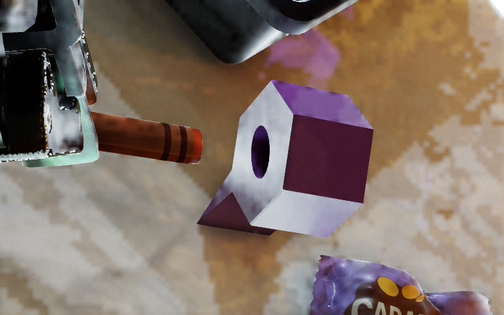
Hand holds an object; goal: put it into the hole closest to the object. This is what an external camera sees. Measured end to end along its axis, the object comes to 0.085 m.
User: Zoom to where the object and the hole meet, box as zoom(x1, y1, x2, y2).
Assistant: zoom(70, 10, 310, 250)
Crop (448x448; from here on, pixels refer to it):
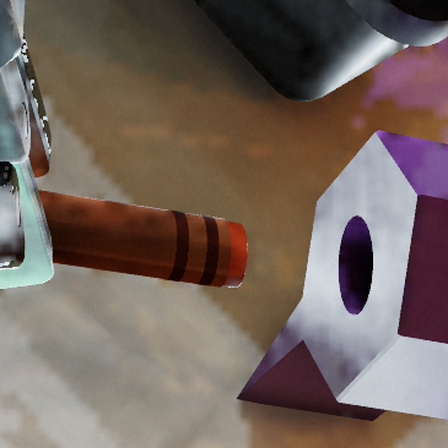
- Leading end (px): (240, 255)
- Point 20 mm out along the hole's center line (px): (241, 244)
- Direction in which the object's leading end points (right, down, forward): [0.93, 0.14, 0.35]
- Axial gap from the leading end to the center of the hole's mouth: 18.9 mm
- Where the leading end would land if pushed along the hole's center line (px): (348, 275)

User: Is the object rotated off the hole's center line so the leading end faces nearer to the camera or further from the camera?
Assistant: Nearer

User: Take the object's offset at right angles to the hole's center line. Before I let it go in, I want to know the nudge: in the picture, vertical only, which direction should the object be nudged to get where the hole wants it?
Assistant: Up

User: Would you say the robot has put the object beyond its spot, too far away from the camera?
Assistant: Yes

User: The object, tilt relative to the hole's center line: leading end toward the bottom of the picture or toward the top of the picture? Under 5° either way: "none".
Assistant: none
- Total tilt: 4°
